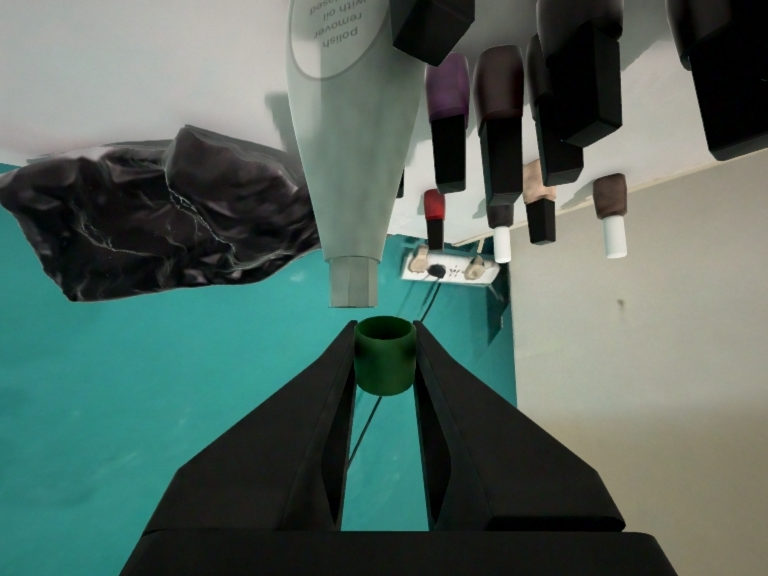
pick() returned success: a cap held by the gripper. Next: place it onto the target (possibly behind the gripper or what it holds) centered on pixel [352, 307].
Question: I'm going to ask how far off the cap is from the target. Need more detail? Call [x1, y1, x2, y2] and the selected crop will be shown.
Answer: [300, 220, 490, 410]
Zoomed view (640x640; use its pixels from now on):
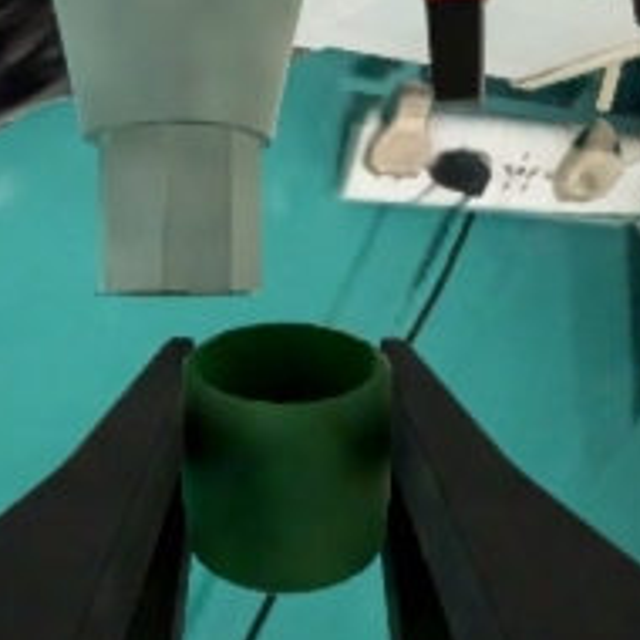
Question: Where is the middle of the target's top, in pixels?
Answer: (178,293)
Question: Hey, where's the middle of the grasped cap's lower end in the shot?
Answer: (286,359)
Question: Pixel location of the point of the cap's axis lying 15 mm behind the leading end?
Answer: (286,481)
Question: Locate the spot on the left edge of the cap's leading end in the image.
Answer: (178,362)
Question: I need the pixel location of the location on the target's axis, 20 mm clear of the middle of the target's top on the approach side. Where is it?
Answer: (177,482)
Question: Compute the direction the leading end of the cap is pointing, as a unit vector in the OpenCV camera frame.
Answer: [0.00, -0.95, -0.31]
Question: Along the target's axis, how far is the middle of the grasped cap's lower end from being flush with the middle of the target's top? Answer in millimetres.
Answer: 7 mm
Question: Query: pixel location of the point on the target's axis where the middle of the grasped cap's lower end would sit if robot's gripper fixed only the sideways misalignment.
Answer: (178,360)
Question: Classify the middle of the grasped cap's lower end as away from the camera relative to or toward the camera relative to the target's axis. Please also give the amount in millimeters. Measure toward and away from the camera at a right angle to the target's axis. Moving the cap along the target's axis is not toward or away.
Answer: Unclear from this view: somewhere between 19 mm toward and 1 mm away. I'd look again from closer, or from another side.
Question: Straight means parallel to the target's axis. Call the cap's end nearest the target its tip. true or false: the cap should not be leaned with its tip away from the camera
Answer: false
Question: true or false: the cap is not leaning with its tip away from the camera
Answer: true
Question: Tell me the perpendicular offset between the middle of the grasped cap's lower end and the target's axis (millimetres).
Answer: 12
